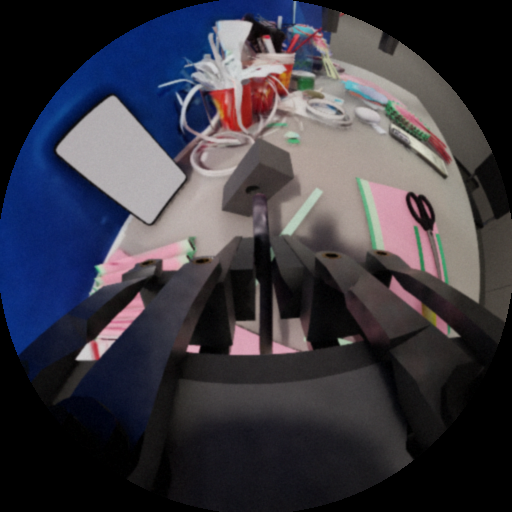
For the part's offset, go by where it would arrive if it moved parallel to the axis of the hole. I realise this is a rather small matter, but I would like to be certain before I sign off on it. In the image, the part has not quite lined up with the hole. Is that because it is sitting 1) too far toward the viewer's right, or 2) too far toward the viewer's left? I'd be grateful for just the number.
1
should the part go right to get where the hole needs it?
no
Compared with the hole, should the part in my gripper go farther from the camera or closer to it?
It should go farther from the camera.
